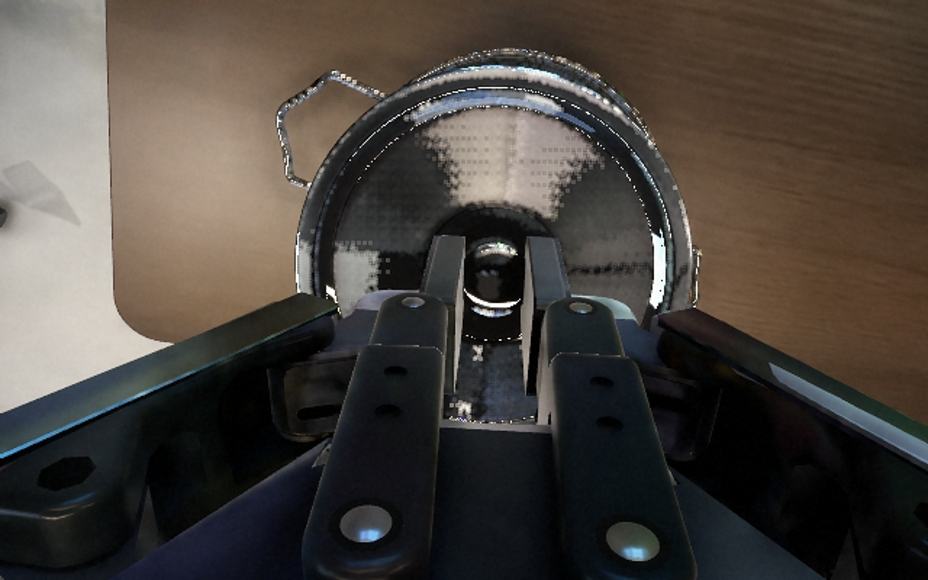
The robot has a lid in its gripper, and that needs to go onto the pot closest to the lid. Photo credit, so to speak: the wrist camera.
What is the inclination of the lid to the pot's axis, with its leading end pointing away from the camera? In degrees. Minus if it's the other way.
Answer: 12

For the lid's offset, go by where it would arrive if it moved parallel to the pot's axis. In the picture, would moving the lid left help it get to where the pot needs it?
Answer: No

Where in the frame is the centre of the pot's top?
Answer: (505, 222)

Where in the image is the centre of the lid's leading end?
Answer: (493, 271)

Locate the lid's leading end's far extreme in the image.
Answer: (544, 447)

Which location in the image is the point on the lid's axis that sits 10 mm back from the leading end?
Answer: (494, 279)

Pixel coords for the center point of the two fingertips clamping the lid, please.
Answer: (494, 276)

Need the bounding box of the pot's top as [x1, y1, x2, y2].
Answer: [340, 48, 667, 366]

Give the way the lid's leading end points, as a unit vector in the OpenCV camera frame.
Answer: [0.01, -0.20, 0.98]

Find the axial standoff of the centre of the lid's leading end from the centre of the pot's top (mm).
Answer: 38.3

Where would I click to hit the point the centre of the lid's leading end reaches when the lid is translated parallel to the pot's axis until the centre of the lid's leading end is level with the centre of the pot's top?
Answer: (482, 225)
